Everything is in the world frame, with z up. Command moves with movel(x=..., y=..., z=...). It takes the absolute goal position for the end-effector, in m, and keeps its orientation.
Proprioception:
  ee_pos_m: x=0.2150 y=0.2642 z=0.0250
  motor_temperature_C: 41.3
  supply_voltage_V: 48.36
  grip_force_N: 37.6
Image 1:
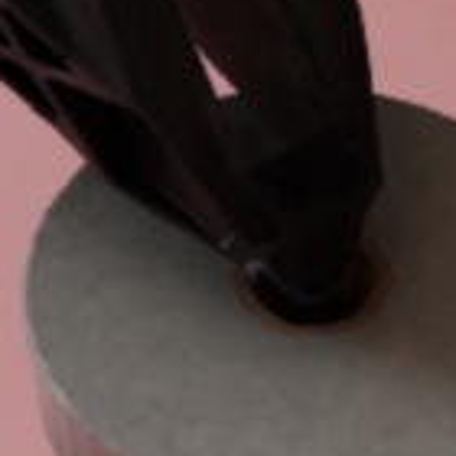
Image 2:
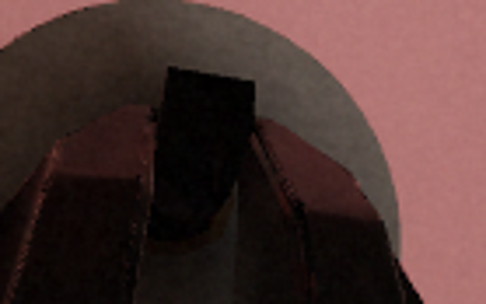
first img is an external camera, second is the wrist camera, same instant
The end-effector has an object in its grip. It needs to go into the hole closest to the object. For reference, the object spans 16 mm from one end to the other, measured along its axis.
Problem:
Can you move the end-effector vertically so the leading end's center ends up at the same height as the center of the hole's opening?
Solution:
movel(x=0.2150, y=0.2642, z=0.0217)
